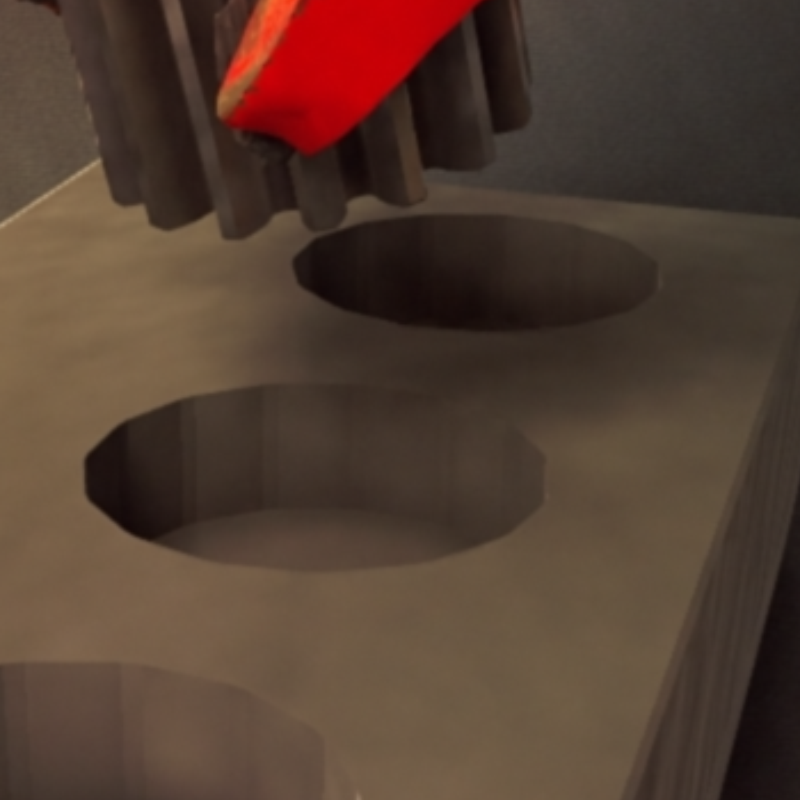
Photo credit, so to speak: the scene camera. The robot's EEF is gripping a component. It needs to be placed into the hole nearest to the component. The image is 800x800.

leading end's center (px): [320, 135]
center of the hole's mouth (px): [317, 468]
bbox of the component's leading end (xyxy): [111, 45, 533, 241]
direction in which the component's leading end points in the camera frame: [0.20, 0.81, 0.55]
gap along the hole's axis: 32.0 mm
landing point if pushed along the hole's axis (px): [317, 440]
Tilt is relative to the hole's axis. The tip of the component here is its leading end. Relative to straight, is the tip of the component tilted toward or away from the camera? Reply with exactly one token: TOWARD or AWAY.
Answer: AWAY
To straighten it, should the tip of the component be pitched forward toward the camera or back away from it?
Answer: The tip should be pitched forward toward the camera.
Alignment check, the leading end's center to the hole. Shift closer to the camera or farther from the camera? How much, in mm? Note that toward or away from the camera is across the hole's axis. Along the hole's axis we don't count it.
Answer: closer, 7.3 mm
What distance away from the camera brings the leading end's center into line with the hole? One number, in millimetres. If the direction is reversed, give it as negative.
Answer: -7.3
